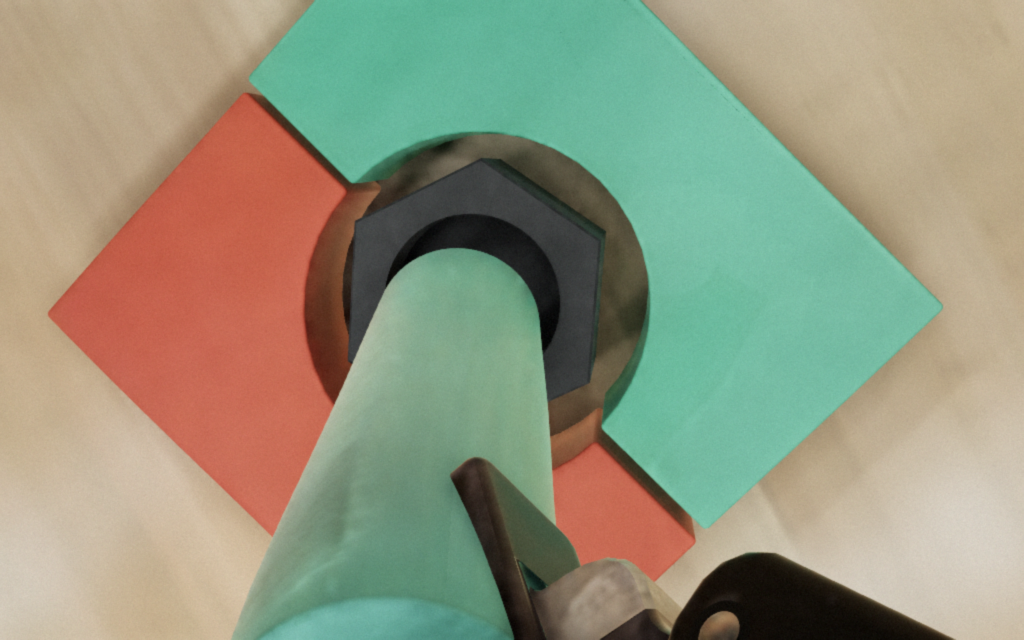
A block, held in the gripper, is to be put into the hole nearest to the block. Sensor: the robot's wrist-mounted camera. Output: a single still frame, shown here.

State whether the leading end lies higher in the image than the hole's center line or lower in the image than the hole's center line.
Lower
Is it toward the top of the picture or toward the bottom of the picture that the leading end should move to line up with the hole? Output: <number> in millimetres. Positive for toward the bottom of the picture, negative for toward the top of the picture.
-4.7
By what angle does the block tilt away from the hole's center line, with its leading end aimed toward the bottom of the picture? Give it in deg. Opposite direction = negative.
-8
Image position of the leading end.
(458, 325)
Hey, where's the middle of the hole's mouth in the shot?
(471, 302)
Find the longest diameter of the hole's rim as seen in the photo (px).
177
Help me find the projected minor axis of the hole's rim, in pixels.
172
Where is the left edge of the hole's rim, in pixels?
(384, 301)
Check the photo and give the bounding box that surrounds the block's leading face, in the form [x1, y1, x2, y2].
[377, 247, 539, 401]
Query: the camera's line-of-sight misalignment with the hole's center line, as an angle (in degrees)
11
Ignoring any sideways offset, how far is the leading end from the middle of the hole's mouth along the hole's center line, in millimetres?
Can't tell exactly from nearly end-on: about 0 to 28 mm. A side view would settle it.
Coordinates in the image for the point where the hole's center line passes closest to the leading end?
(467, 305)
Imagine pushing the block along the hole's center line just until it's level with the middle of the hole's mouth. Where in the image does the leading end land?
(462, 322)
